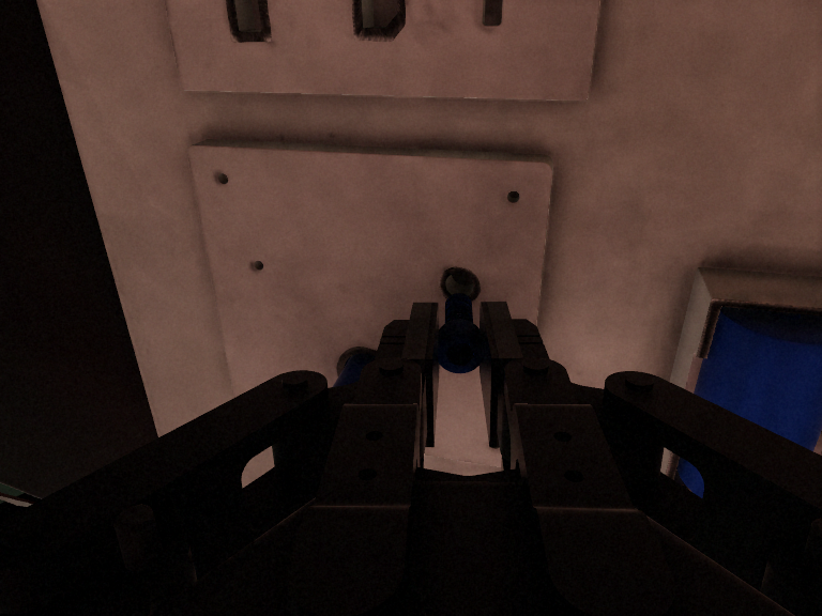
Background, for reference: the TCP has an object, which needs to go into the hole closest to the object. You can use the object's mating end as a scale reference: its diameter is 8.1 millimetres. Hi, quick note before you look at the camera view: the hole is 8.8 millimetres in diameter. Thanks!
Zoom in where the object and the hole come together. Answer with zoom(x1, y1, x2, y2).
zoom(390, 260, 520, 390)
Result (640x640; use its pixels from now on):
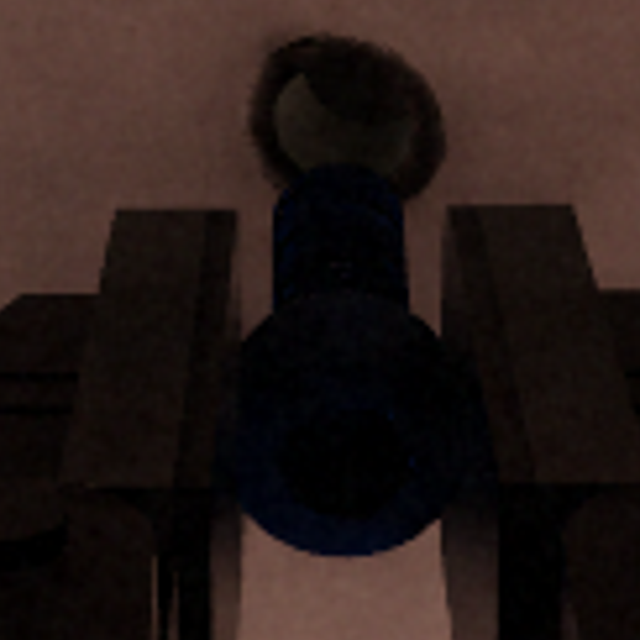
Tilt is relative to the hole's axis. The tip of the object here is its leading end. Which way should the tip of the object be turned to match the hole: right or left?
Right
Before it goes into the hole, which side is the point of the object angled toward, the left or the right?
It's angled toward the left.
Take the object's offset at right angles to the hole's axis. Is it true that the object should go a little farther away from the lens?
No
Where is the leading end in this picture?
(337, 217)
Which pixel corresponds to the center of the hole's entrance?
(342, 127)
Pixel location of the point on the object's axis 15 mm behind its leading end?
(340, 340)
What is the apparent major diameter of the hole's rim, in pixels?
140
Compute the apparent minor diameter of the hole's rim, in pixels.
125
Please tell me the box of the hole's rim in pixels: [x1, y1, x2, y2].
[274, 63, 411, 190]
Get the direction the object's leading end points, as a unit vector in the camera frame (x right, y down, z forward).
[0.06, -0.48, 0.88]
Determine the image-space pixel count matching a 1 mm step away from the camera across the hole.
14.2
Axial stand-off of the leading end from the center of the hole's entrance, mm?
4.2 mm
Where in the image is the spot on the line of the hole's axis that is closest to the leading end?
(330, 156)
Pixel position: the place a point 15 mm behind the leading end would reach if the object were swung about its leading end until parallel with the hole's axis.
(292, 335)
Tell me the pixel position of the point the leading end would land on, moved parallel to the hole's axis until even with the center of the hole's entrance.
(348, 187)
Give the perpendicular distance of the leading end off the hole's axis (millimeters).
4.2
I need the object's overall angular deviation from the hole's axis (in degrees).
11
